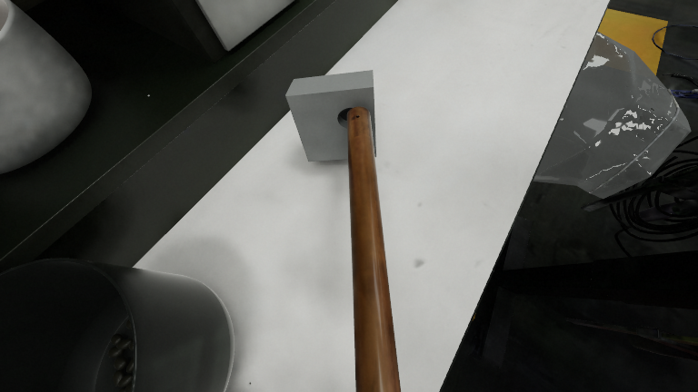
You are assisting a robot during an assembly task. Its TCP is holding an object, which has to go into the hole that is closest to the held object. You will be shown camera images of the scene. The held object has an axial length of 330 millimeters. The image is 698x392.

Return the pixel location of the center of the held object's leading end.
[358, 113]
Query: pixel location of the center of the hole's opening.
[351, 118]
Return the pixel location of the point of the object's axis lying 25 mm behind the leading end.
[359, 133]
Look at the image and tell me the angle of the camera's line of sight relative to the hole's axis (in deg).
30
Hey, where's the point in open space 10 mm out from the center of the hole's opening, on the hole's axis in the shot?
[351, 126]
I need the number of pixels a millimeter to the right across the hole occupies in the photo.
1.3
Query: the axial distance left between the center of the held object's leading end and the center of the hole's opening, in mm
2.3
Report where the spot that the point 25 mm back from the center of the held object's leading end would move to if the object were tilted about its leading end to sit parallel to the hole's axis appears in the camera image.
[357, 133]
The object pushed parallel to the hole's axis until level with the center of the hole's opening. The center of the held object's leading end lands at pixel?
[358, 111]
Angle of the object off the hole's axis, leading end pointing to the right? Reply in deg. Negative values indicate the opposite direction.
-3
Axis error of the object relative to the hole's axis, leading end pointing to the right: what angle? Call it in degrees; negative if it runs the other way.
-3
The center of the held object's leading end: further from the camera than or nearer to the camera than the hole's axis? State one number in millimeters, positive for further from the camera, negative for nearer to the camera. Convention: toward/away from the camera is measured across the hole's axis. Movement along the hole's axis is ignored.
-5.9
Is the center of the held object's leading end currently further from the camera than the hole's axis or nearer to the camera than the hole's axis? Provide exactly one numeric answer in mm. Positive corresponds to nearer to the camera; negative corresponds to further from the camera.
5.9
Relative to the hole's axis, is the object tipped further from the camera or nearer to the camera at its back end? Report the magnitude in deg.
0°
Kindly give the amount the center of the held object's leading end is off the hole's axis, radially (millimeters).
7.5
